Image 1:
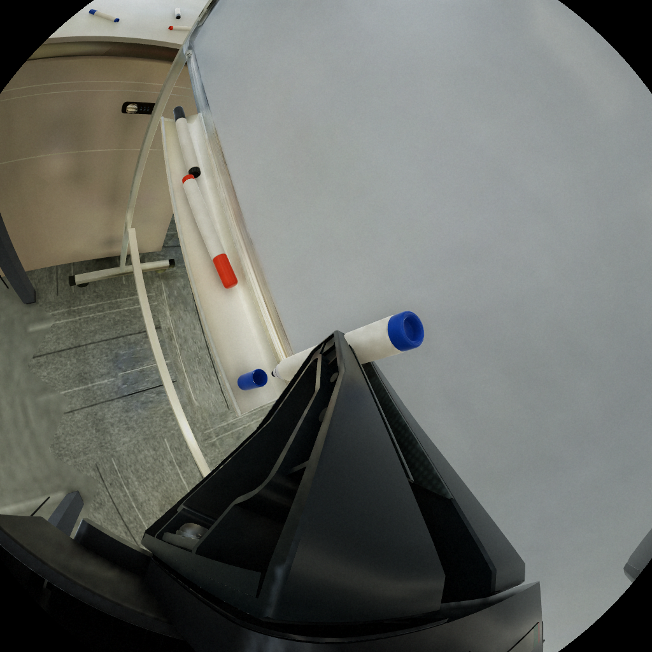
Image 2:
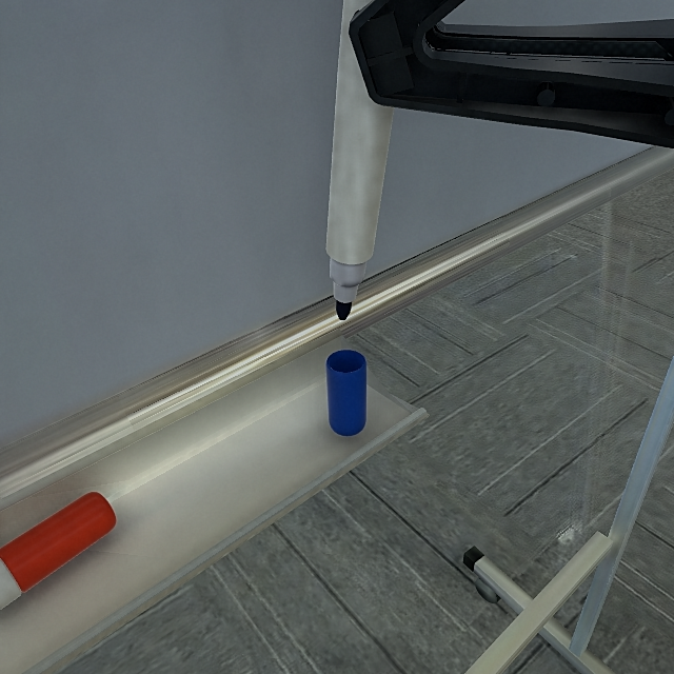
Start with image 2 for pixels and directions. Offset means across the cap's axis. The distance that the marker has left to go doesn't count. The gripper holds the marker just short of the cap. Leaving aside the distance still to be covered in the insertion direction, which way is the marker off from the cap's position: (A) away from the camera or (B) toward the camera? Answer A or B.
A
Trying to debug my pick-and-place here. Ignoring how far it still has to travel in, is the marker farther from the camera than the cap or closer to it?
Farther
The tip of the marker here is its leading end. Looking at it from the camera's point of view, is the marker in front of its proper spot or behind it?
behind
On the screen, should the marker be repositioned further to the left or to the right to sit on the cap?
It should be repositioned further to the right.
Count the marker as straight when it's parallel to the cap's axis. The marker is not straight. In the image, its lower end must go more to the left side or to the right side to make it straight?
right
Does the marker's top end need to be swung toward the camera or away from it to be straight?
The top end needs to be swung away from the camera.
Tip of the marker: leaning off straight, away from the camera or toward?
Away
